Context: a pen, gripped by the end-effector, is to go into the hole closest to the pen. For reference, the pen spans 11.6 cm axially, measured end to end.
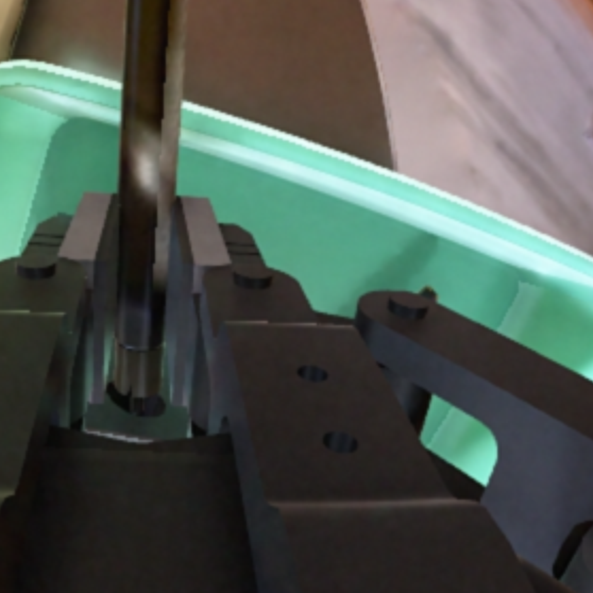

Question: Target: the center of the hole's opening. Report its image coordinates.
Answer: (136, 398)
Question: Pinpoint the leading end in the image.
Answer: (136, 414)
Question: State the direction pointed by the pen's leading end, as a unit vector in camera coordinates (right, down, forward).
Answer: [-0.05, 0.88, 0.47]
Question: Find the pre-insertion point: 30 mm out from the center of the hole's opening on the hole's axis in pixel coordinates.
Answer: (183, 275)
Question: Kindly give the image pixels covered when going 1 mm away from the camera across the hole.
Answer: 2.5
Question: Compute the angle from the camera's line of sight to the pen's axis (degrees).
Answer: 53°
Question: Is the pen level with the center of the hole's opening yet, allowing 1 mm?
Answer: Yes
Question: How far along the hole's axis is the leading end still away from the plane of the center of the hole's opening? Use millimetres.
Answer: 0.8 mm
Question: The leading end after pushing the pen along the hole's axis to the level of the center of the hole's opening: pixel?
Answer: (135, 416)
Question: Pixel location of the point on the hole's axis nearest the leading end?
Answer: (137, 395)
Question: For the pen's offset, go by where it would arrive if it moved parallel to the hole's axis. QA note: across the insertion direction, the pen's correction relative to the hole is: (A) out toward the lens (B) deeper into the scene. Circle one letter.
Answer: B
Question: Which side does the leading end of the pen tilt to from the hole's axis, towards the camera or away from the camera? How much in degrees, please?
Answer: Away, 5°
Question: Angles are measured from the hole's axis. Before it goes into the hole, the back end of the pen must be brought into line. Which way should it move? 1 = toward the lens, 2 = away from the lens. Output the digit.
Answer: 2
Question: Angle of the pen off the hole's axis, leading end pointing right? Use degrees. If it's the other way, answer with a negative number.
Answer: 15
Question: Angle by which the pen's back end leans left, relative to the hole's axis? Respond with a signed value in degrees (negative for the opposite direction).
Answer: 15
